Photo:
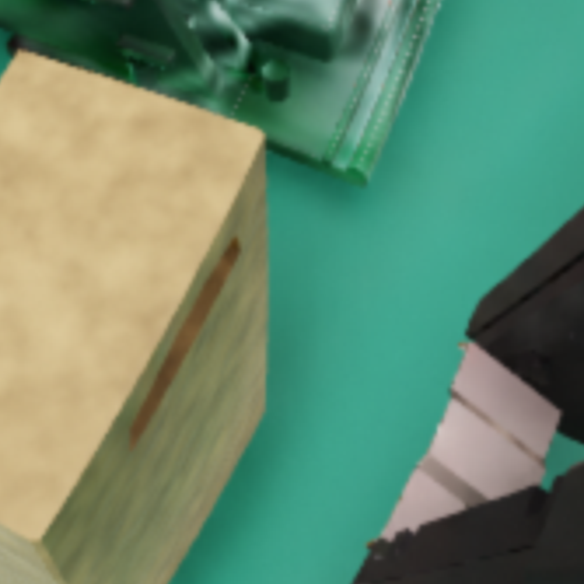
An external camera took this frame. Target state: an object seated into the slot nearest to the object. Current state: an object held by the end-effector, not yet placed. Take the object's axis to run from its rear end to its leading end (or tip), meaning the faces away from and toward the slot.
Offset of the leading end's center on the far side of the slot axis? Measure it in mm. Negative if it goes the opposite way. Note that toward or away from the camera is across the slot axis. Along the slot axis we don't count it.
-2
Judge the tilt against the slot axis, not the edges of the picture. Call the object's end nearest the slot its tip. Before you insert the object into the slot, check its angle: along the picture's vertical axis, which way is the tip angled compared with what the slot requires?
Up
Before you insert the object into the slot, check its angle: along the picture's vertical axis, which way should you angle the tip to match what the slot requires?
Down
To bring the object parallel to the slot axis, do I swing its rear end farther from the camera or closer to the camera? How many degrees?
23° closer
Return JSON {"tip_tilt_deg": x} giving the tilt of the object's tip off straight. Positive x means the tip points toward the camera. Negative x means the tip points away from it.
{"tip_tilt_deg": 23}
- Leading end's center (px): [425, 437]
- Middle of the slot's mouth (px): [187, 335]
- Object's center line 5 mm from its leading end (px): [472, 473]
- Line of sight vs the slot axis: 76°
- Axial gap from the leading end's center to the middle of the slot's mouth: 21 mm
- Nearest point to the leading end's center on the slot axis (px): [422, 444]
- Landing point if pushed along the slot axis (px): [186, 326]
